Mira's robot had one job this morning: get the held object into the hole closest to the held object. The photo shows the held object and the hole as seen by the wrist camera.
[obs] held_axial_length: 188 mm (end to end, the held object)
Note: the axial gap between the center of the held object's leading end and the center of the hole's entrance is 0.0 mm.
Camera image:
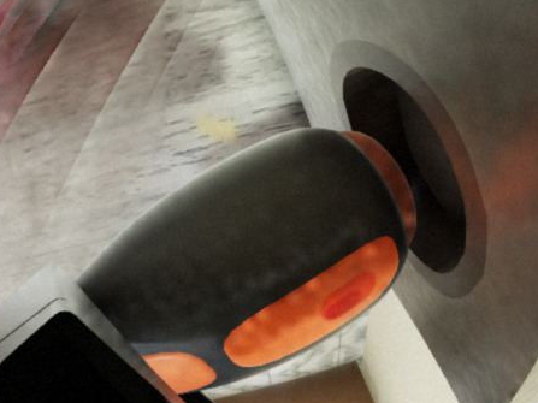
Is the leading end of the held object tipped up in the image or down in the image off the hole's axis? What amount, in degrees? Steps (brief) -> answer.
Leading end at [397, 174]
30 mm back along its center line: [235, 272]
If it were straight, that would be at [227, 257]
The difference has a component of 17.6 px down in the image
At about 6.4 px/mm, that's 17.6 / 6.4 = 2.8 mm
Its rear end leans asin(2.8 / 30) = 5° that way, so its leading end points up in the image
Answer: Up, 5 deg
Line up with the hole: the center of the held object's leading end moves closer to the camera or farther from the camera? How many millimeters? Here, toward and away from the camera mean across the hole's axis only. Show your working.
Leading end at [397, 174], hole at [397, 171]
Gap along the axis ≈ 0.0 mm
Pushed straight in, it lands at [397, 174]
Its miss has a component of 1.5 px farther from the camera
Scale that way ≈ 2.24 px/mm
Offset = 1.5 / 2.24 = 0.7 mm
Answer: Closer, 0.7 mm
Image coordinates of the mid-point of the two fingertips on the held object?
[112, 342]
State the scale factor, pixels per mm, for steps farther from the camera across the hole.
2.3
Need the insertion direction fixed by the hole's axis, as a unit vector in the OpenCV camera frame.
[0.88, -0.43, -0.22]
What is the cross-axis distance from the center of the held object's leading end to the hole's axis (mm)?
0.7 mm
